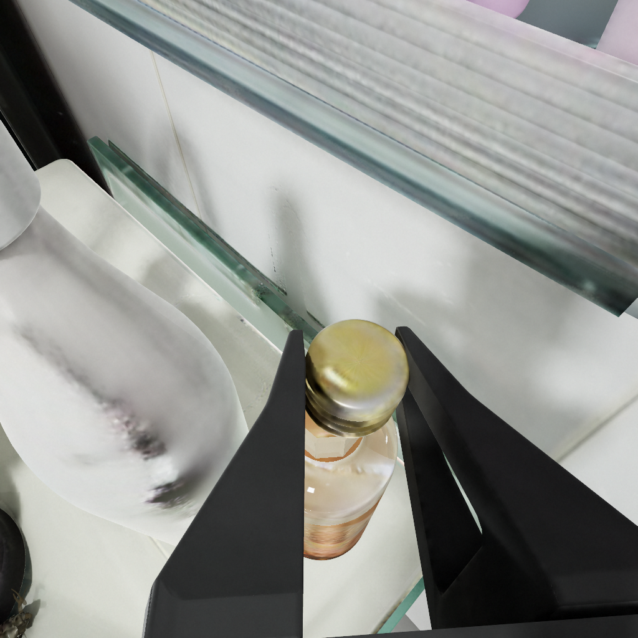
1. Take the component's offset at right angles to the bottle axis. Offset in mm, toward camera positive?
-3 mm

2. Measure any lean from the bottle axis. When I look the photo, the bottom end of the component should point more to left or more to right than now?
right

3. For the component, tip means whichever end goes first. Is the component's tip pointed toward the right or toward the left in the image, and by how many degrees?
Toward the left, 4°

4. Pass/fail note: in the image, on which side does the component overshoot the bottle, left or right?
Right

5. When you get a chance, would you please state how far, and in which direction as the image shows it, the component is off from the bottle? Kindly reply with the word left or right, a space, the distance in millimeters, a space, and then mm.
right 6 mm

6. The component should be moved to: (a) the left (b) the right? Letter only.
a
